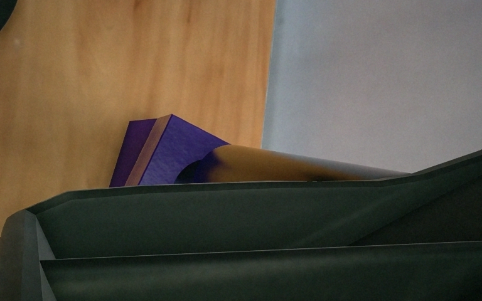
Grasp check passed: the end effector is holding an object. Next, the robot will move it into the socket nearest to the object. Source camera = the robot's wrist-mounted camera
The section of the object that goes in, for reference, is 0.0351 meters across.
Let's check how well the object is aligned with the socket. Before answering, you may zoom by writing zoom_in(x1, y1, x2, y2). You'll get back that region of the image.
zoom_in(110, 100, 290, 280)
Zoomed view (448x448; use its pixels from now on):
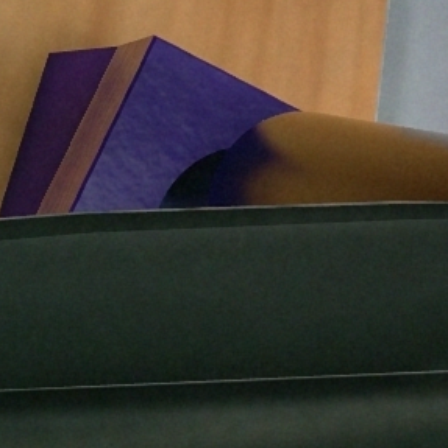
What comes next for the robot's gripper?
Tilt the object's back end 4° up in the image, pivoting on its leading end. Move the object 9.1 mm down in the image. Then slide it straight in.
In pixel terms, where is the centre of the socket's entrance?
[247, 243]
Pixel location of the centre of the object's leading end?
[300, 206]
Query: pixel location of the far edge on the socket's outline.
[335, 263]
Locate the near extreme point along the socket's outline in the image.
[154, 221]
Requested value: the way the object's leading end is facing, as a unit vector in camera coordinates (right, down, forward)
[-0.33, -0.06, 0.94]
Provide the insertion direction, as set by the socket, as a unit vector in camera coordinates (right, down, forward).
[-0.36, 0.00, 0.93]
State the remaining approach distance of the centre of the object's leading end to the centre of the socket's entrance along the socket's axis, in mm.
23.4 mm
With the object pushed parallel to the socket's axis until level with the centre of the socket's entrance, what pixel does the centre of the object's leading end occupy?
[261, 199]
